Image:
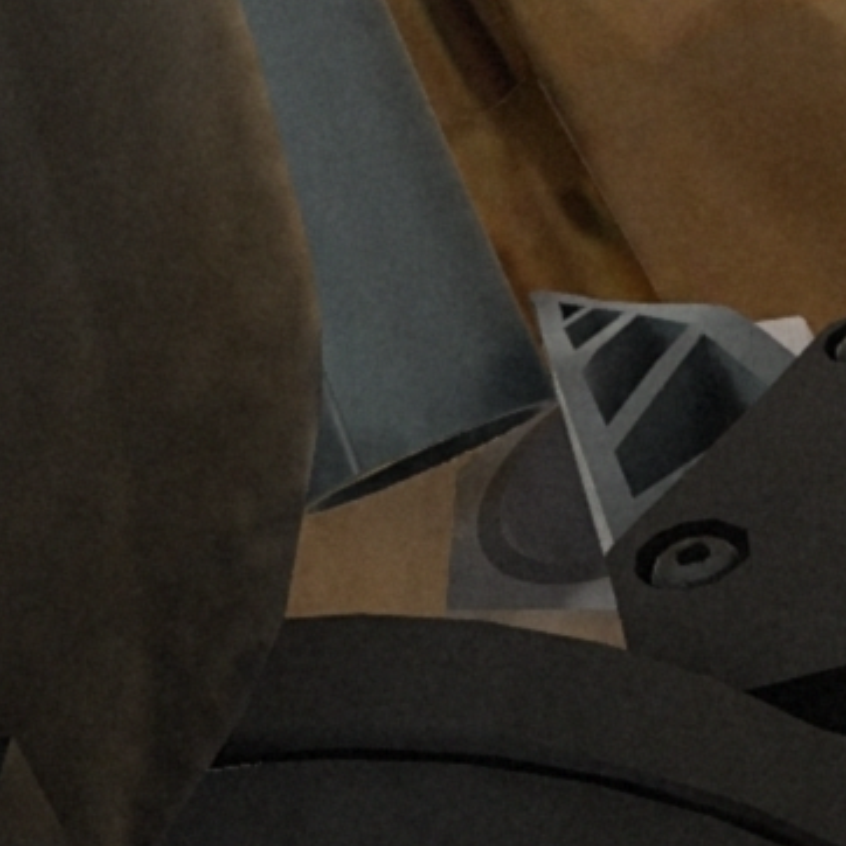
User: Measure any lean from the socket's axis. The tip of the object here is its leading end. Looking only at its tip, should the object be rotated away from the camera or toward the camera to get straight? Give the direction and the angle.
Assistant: Away from the camera, 31°
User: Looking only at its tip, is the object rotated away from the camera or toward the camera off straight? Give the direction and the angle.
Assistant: Toward the camera, 31°
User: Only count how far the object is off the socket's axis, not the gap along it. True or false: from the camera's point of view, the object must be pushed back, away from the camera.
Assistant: True
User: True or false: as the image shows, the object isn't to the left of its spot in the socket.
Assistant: False
